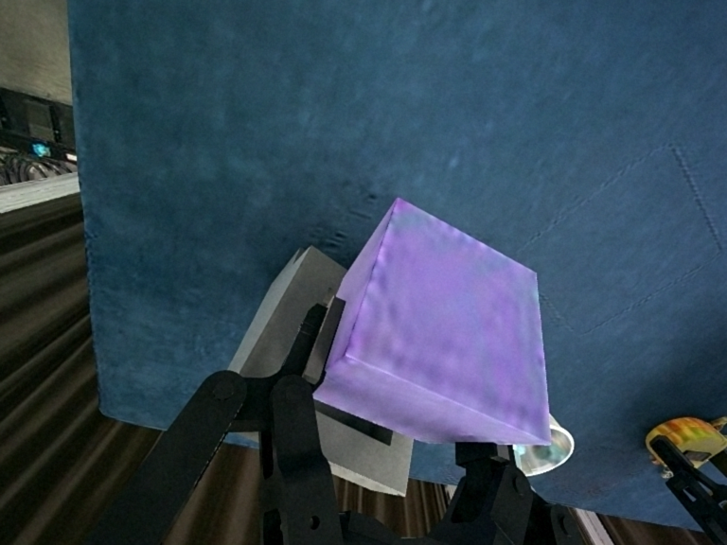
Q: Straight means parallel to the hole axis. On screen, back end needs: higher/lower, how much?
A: Lower, 5°
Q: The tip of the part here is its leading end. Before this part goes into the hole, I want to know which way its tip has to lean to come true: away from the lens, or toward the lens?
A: Toward the lens
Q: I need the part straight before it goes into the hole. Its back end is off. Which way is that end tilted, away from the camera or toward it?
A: Toward the camera.
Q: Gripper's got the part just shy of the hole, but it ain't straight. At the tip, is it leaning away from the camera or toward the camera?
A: Away
